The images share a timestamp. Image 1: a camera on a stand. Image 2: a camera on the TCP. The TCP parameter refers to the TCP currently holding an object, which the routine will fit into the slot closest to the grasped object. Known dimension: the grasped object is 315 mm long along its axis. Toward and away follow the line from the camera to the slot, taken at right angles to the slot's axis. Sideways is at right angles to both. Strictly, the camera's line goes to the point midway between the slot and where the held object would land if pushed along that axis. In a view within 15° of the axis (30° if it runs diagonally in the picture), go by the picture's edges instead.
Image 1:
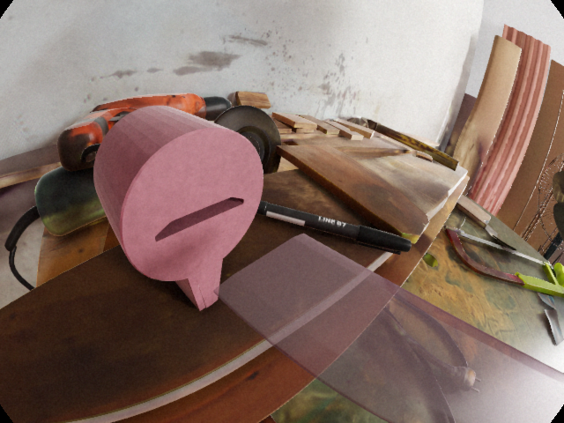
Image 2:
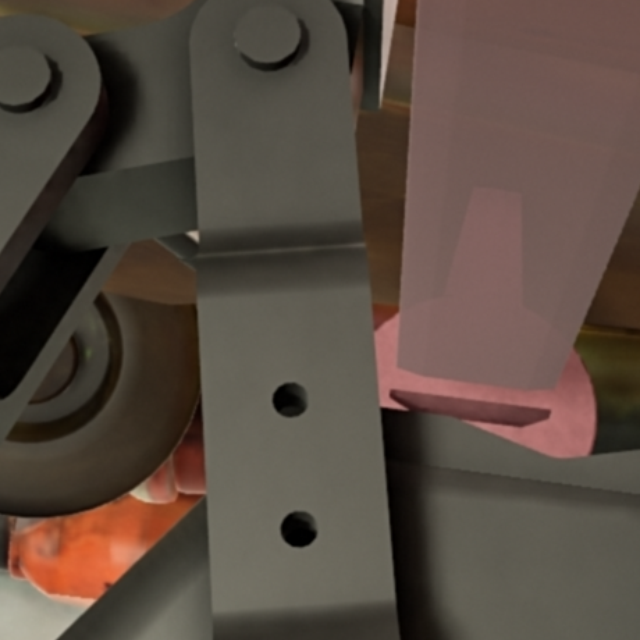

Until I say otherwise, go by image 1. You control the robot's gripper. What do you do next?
Tilt the object's rear end 2° toward the bottom of the picture and 5° away from the viewer, pivoting on its leading end. Move the object 2.0 mm toward the bottom of the picture and 2.8 mm away from the viewer. Then guide it straight in.
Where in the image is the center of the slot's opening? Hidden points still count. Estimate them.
(203, 214)
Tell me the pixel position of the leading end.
(265, 257)
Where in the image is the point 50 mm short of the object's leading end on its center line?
(433, 360)
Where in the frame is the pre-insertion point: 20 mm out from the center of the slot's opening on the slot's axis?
(241, 246)
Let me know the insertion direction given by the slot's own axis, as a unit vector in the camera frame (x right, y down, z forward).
[-0.75, -0.47, 0.46]
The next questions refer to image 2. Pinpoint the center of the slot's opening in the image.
(469, 410)
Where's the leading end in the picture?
(475, 379)
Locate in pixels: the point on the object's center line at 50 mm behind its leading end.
(491, 309)
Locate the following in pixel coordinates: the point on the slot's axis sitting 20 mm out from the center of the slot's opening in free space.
(474, 380)
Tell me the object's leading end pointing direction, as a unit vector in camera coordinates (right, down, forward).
[-0.01, 0.24, 0.97]
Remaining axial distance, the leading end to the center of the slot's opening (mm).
29.7 mm
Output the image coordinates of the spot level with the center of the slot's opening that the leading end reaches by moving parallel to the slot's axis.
(468, 423)
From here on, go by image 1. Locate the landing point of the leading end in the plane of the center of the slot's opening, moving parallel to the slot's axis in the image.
(203, 206)
